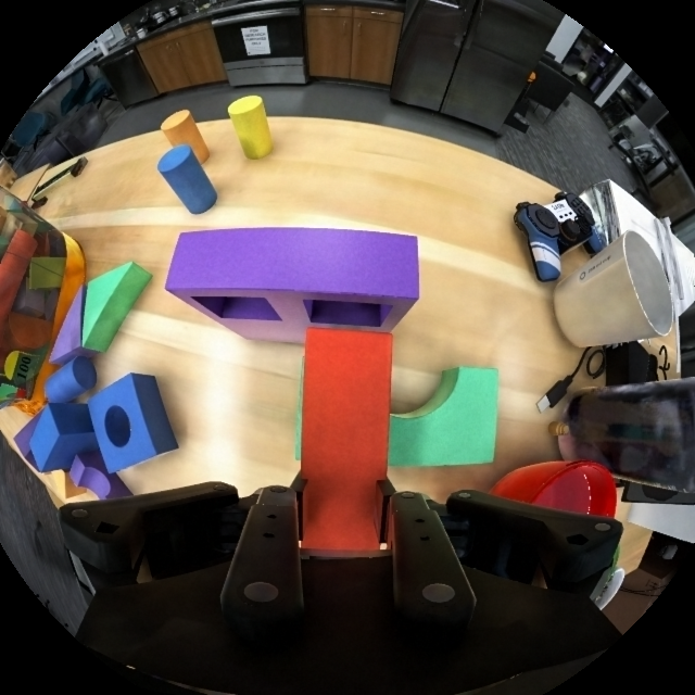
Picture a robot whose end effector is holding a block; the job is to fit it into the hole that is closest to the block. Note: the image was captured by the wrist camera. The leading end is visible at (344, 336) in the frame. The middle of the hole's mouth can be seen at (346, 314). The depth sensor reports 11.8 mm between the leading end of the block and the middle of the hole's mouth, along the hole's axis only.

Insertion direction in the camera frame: [0.06, -0.99, 0.16]
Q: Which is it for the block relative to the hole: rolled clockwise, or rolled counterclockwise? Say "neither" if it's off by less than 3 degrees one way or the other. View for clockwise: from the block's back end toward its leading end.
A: Clockwise
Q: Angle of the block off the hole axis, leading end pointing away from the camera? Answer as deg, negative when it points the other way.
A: -1.2
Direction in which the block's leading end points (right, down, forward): [0.05, -0.99, 0.14]
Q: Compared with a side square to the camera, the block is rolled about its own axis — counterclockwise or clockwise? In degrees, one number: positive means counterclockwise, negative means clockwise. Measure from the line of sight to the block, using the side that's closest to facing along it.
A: -6.5
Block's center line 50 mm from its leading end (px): (339, 441)
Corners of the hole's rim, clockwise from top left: (301, 299), (393, 305), (380, 327), (310, 322)
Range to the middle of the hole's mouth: 13.7 cm
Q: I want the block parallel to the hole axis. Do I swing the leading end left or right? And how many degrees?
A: Right, 0.6 degrees
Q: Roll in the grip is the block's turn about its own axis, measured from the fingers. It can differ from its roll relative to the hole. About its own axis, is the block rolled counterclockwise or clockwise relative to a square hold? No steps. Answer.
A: Clockwise
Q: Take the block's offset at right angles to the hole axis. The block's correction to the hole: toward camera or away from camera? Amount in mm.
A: Away from camera, 3.1 mm.
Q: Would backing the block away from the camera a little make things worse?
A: No
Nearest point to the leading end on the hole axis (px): (344, 338)
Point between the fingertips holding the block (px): (341, 489)
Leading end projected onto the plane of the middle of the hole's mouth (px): (346, 313)
